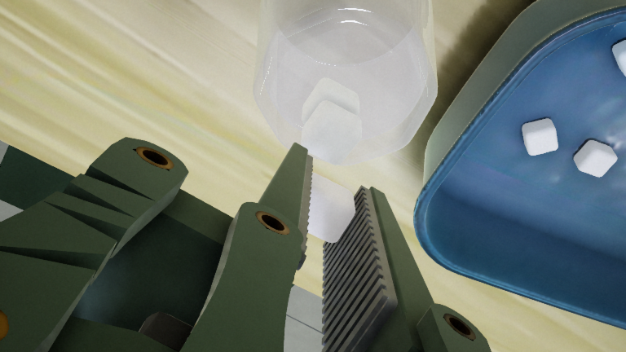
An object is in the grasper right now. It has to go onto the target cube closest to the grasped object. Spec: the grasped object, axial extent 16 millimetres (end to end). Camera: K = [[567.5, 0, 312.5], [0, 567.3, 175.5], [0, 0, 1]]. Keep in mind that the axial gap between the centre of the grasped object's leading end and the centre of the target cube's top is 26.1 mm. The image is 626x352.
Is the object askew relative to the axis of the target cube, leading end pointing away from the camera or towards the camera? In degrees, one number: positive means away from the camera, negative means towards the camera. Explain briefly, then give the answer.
Leading end at [322, 197]
10 mm back along its center line: [321, 209]
If it were straight, that would be at [320, 221]
The difference has a component of 10.2 px towards the camera
At about 2.59 px/mm, that's 10.2 / 2.59 = 3.9 mm
Its back end leans asin(3.9 / 10) = 23° that way, so its leading end points away from the camera
Final answer: 23
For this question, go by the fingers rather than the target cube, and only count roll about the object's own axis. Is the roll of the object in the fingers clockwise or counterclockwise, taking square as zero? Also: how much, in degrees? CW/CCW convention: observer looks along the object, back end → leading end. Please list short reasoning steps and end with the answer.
Across its leading end, its midline runs from [298, 185] to [345, 208]
Square in the fingers, that would run from [299, 184] to [344, 210]
So it's rolled about 3° counterclockwise
Final answer: Counterclockwise, 3 degrees
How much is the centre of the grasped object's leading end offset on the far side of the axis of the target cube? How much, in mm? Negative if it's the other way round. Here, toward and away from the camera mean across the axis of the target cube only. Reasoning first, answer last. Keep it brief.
Leading end at [322, 197], target cube at [330, 144]
Gap along the axis ≈ 26.1 mm
Pushed straight on, it lands at [325, 143]
Its miss has a component of 0.5 px towards the camera
Scale that way ≈ 2.44 px/mm
Offset = 0.5 / 2.44 = 0.2 mm
Final answer: -0.2
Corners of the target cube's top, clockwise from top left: [323, 118], [362, 139], [337, 169], [299, 149]
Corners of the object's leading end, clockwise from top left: [307, 167], [355, 191], [335, 226], [288, 203]
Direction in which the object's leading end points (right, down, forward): [0.03, -0.29, 0.96]
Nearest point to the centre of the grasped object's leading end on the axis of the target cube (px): [328, 198]
